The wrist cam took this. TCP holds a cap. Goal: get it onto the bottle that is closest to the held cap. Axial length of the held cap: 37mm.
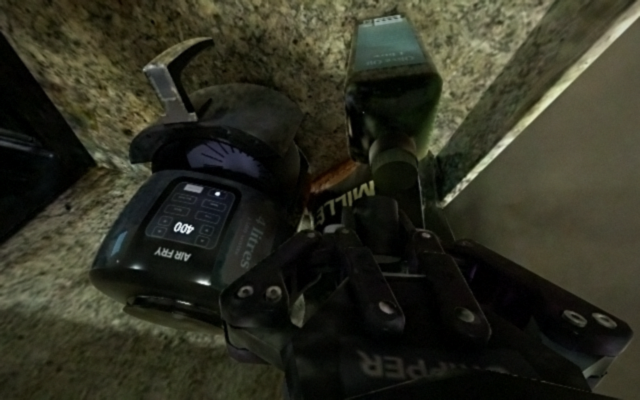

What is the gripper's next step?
Swing the cap's tail end 18° toward the viewer, pivoting on its leading end. Move the cap 1.46 cm to the right and 1.85 cm toward the viewer. Then slide it straight on.
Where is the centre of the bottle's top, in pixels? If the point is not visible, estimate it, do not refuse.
(394, 177)
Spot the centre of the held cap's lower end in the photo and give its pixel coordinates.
(373, 204)
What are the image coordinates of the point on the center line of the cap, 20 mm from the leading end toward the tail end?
(374, 232)
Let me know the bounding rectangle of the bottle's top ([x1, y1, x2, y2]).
[373, 160, 418, 192]
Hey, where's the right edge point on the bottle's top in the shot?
(418, 175)
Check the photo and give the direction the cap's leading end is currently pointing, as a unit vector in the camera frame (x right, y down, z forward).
[0.06, -0.91, 0.40]
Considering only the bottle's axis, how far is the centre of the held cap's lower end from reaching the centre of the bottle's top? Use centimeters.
0.55 cm
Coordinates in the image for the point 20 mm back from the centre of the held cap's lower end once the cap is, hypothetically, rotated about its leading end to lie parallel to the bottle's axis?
(374, 228)
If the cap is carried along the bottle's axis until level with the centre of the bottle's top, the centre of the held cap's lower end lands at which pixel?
(373, 198)
